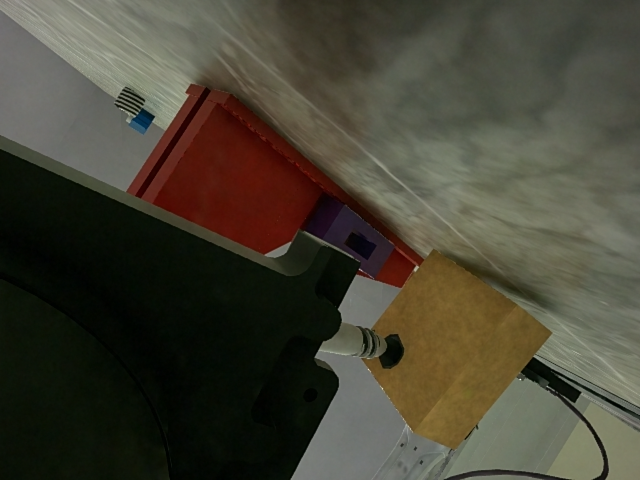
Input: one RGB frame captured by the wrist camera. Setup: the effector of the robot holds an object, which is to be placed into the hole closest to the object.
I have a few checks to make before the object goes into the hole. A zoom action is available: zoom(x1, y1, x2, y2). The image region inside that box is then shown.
zoom(310, 280, 420, 390)
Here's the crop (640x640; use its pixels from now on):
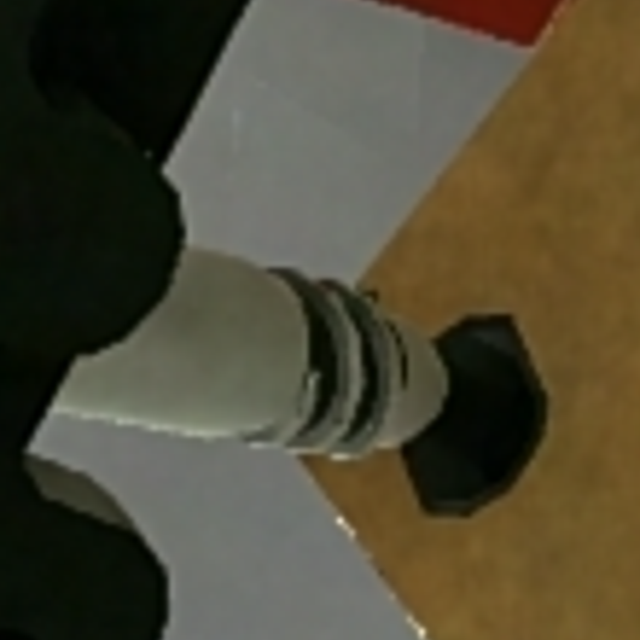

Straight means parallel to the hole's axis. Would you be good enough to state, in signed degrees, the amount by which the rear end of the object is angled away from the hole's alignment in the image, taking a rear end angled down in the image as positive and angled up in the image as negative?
+11°

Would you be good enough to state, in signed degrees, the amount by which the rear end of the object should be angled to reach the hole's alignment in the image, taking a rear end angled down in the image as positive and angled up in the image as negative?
-11°

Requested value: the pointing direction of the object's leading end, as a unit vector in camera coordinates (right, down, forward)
[0.73, 0.29, 0.62]

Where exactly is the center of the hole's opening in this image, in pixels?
(467, 413)

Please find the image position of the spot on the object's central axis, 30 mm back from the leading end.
(173, 335)

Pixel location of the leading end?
(417, 386)

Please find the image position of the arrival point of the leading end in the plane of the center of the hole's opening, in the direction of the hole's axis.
(466, 413)

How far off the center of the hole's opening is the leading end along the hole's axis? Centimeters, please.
0.65 cm

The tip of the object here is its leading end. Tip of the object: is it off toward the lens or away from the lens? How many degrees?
Away from the lens, 9°

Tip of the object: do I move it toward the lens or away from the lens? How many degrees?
Toward the lens, 9°

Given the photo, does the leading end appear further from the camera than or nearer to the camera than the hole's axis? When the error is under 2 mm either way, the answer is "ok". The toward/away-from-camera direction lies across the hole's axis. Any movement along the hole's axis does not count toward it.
ok

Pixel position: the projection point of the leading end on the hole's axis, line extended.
(418, 387)
